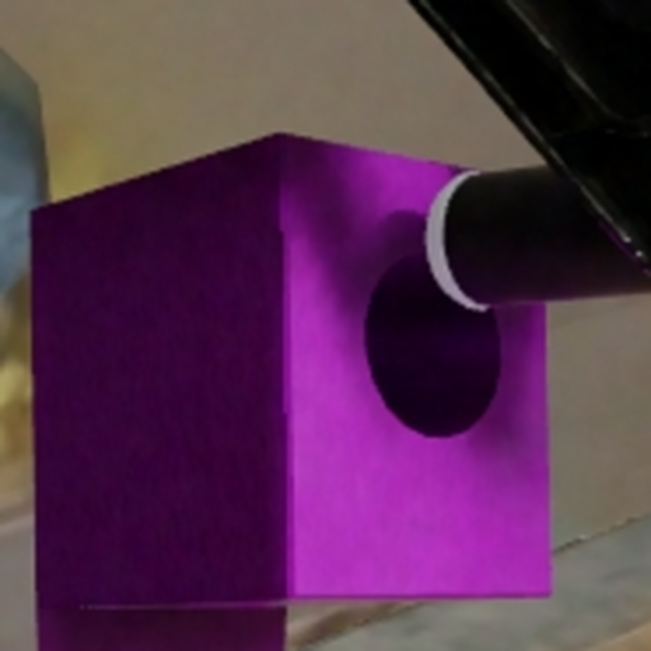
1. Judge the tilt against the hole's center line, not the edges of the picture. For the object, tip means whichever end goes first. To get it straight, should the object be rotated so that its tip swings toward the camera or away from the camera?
Away from the camera
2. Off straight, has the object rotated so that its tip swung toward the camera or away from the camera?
Toward the camera
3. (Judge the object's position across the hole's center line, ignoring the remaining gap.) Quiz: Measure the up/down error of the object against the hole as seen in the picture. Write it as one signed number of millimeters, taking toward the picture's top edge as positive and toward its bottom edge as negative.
+9.5 mm
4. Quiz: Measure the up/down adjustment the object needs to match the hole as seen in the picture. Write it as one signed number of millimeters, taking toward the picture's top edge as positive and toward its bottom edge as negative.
-9.5 mm
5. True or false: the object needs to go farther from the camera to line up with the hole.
True
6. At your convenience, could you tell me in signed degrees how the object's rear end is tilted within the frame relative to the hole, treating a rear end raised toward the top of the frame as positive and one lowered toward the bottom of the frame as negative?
-4.8°
